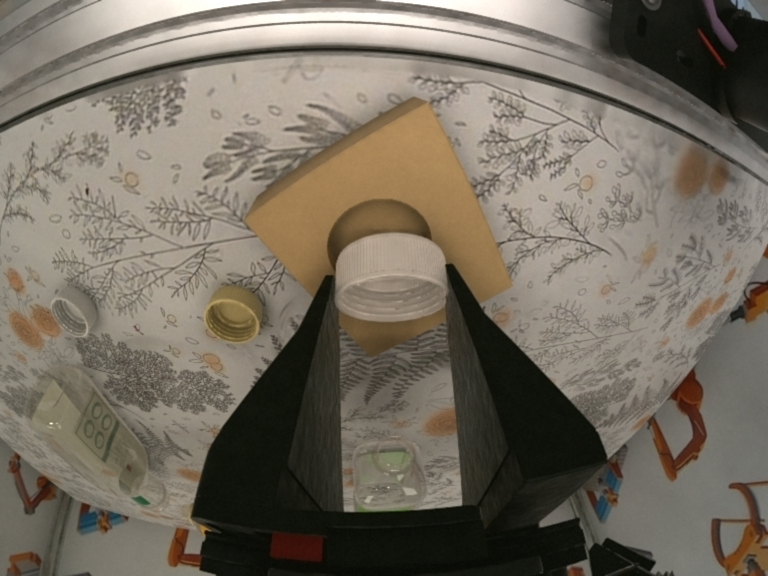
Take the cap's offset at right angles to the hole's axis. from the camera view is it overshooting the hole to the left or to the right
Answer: to the right
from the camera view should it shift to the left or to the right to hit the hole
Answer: to the left
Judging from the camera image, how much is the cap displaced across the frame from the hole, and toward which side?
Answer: 2.7 mm toward the right
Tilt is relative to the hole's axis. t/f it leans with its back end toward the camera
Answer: false
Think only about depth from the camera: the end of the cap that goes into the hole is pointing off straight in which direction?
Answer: Toward the camera
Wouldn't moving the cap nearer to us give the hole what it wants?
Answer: Yes
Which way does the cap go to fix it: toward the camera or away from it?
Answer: Toward the camera, 1.4 mm.
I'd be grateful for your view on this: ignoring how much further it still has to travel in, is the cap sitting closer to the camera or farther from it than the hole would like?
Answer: farther
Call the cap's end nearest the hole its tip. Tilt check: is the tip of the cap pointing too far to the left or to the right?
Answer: right
